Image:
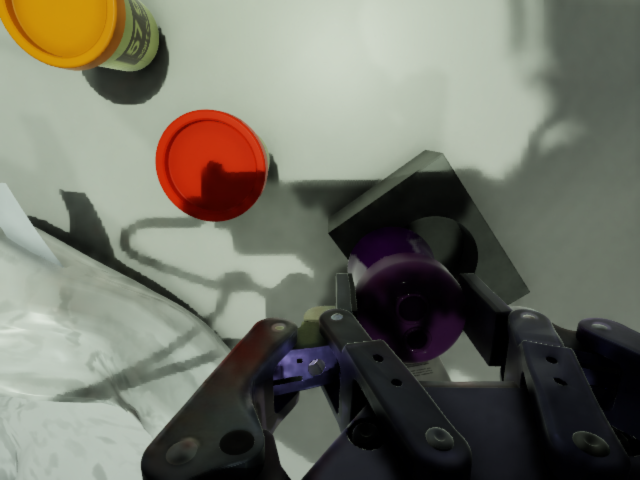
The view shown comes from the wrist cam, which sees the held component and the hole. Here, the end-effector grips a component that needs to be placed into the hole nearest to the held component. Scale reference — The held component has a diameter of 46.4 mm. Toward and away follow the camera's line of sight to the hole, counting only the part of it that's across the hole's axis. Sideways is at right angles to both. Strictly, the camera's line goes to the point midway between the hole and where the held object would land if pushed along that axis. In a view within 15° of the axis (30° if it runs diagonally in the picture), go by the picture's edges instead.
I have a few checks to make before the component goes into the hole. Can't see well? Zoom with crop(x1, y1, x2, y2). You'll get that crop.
crop(240, 140, 530, 430)
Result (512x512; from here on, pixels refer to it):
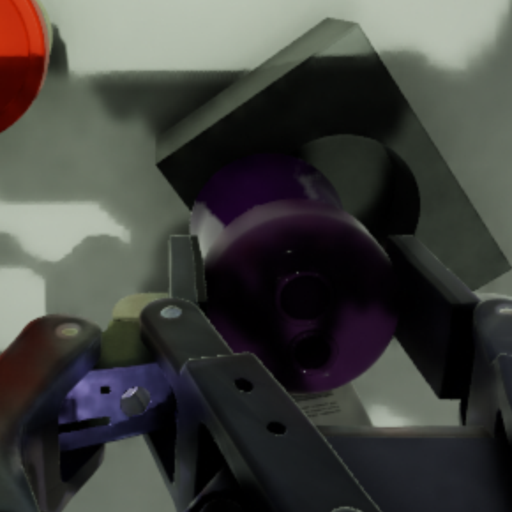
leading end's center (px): (265, 225)
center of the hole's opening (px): (338, 213)
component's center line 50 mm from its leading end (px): (298, 301)
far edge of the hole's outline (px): (375, 276)
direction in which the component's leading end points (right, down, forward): [0.03, -0.28, 0.96]
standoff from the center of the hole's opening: 2 mm
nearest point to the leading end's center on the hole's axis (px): (339, 215)
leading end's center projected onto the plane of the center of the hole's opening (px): (264, 223)
